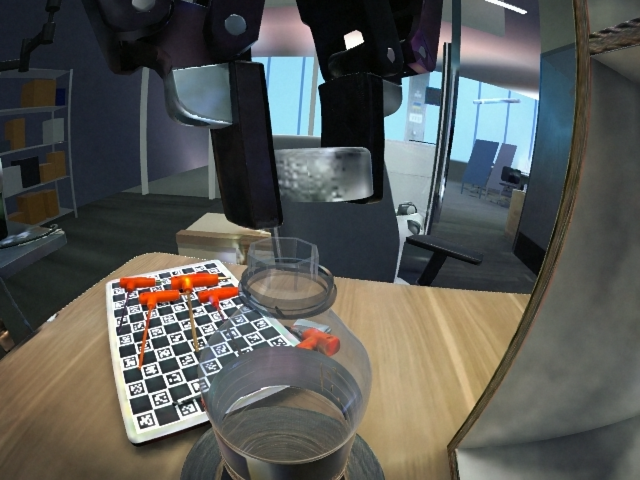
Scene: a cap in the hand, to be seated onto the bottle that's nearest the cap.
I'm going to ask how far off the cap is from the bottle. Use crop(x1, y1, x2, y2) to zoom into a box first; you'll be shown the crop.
crop(200, 160, 470, 430)
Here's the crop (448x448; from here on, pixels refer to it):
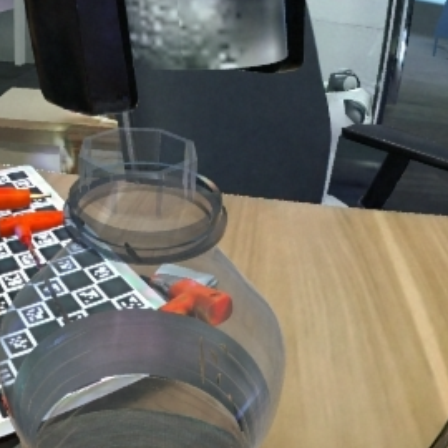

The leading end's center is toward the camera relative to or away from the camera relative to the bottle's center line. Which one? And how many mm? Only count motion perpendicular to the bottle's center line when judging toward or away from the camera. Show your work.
Leading end at [200, 54], bottle at [137, 148]
Gap along the axis ≈ 18.1 mm
Pushed straight on, it lands at [192, 162]
Its miss has a component of 10.4 px toward the camera
Scale that way ≈ 2.41 px/mm
Offset = 10.4 / 2.41 = 4.3 mm
Answer: Toward, 4.3 mm

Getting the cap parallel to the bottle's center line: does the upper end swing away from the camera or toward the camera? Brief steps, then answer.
If it were straight, the cap would be seen about 78° from end-on
It's seen about 81° from end-on
Its upper end leans 81 - 78 = 3° away from the camera, so its leading end points toward the camera
Answer: Toward

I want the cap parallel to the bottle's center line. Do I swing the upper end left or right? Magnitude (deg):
Right, 6°

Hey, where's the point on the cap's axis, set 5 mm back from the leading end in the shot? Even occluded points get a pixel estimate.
[199, 21]

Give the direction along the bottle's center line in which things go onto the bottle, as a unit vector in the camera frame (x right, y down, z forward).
[-0.08, 0.93, 0.36]

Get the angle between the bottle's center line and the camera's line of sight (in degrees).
67°

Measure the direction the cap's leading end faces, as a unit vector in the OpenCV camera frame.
[0.03, 0.95, 0.31]

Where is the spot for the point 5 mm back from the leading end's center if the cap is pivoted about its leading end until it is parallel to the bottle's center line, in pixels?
[203, 22]
